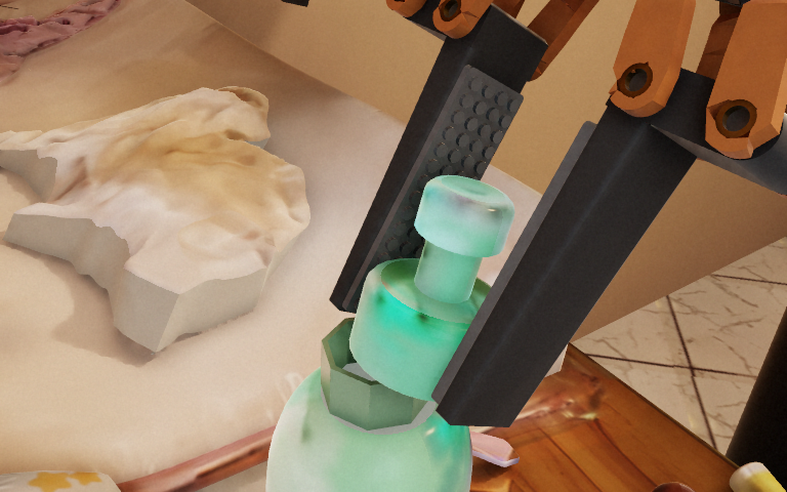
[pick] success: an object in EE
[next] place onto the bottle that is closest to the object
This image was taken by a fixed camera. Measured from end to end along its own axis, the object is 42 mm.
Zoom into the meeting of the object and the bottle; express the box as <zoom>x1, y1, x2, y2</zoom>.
<zoom>170, 102, 560, 492</zoom>
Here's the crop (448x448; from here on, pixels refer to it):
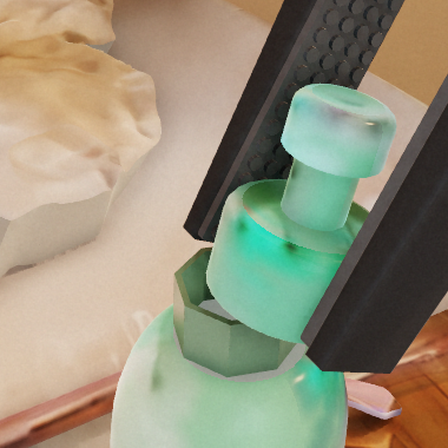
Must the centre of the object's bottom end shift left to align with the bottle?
Yes
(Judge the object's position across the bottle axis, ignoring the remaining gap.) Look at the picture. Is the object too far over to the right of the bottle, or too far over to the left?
right
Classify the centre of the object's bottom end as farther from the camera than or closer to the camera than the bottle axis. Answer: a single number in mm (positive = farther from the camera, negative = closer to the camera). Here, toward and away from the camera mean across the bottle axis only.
-9.7
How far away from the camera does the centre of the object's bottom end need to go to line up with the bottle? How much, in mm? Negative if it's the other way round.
+9.7
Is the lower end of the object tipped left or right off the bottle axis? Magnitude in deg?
10.3° left
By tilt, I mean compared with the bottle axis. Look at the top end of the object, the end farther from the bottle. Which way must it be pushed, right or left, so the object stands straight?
Left
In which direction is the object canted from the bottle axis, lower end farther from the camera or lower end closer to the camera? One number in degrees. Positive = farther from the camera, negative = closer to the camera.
-7.6
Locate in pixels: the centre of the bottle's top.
(239, 281)
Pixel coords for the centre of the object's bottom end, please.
(287, 293)
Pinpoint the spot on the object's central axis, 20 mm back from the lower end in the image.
(315, 206)
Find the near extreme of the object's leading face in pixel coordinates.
(288, 343)
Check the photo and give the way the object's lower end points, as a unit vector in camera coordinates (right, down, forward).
[-0.25, 0.89, 0.39]
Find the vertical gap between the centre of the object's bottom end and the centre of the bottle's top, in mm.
5.9
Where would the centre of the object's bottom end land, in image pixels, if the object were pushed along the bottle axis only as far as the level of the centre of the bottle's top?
(285, 315)
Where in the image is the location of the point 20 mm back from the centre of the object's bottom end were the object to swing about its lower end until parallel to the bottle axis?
(296, 210)
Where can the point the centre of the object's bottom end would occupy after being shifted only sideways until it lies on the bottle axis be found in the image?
(240, 259)
